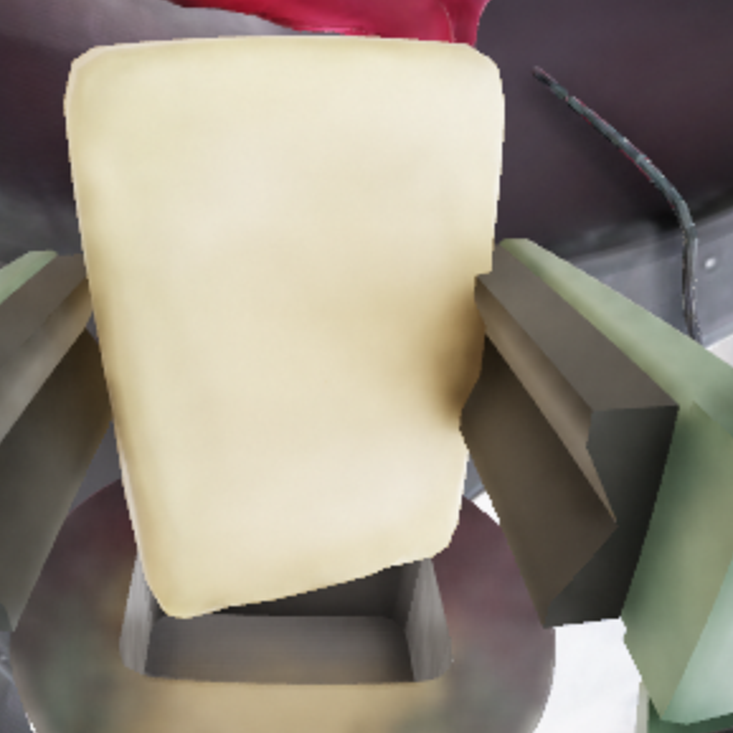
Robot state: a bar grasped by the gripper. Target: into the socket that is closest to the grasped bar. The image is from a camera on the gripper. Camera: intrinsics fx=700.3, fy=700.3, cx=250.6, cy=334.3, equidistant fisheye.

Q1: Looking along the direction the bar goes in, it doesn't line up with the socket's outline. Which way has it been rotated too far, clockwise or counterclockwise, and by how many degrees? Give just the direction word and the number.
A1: counterclockwise 17
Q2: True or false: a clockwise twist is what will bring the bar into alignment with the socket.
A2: True
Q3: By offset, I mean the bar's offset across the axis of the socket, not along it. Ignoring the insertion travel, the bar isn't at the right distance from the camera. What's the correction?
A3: Bring it closer to the camera.
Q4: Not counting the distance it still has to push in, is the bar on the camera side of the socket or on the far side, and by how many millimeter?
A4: On the far side, 9.9 mm.
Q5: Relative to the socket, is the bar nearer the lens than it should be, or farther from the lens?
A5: Farther
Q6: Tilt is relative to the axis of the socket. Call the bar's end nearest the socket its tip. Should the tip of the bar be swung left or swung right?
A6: It should be swung left.
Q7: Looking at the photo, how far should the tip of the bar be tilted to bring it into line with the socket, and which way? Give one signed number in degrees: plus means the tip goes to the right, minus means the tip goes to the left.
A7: -3°
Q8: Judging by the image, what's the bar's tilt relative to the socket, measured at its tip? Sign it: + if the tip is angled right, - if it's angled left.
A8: 3°
